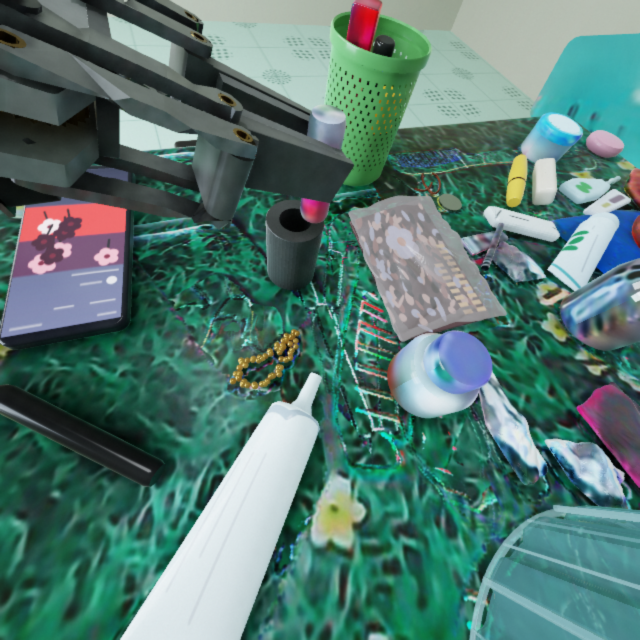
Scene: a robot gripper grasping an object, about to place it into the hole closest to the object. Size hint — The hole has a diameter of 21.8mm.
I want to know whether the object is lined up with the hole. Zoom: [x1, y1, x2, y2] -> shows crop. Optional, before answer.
[220, 90, 410, 280]
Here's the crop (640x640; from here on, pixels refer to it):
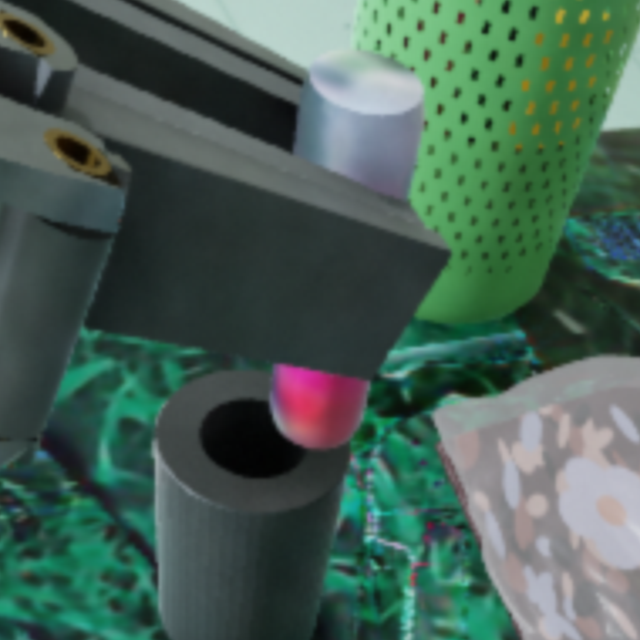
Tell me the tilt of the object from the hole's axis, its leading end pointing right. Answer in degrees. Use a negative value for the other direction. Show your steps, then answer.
Leading end at (315, 419)
50 mm back along its center line: (356, 149)
If it were straight, that would be at (358, 150)
The difference has a component of 2.7 px left
At about 6.86 px/mm, that's 2.7 / 6.86 = 0.4 mm
Its tail end leans asin(0.4 / 50) = 0° that way
Final answer: 0
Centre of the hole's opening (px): (254, 437)
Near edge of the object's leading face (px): (312, 450)
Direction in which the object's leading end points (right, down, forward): [-0.14, 0.46, 0.88]
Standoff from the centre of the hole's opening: 8.3 mm
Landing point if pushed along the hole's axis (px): (310, 451)
